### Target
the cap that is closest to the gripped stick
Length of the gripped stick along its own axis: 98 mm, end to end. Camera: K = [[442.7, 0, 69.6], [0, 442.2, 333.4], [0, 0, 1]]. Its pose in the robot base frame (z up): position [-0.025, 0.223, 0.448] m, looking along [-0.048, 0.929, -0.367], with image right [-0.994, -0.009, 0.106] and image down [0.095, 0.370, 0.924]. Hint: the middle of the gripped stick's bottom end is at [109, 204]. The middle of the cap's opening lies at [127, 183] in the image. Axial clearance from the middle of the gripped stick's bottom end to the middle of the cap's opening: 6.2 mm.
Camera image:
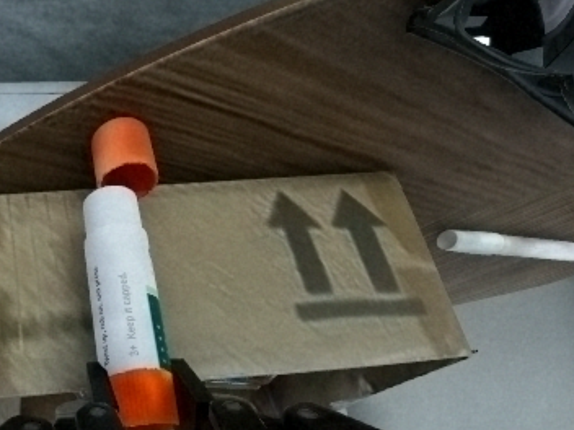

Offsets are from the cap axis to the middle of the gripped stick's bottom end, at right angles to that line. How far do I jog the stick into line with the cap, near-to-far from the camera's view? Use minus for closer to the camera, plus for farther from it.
-3 mm
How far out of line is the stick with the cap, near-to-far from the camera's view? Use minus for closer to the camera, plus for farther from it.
+3 mm
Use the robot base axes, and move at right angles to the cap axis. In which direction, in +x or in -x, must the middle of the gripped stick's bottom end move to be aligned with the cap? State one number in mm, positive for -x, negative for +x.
8
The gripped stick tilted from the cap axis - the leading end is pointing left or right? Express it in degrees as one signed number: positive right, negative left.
1
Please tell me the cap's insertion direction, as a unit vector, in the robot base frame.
[0.00, 0.00, -1.00]
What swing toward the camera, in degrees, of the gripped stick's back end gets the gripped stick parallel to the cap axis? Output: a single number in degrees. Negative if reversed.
-1
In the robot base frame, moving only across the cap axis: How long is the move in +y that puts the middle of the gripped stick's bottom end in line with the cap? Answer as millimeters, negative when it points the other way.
-5
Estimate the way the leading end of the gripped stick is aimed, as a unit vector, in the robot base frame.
[-0.02, 0.01, -1.00]
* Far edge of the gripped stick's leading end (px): [113, 219]
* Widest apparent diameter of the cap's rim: 57 px
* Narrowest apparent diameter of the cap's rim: 36 px
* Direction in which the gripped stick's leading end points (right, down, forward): [-0.09, -0.92, 0.38]
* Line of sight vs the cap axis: 51°
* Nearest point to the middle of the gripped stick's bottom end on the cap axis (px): [130, 195]
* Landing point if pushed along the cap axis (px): [107, 192]
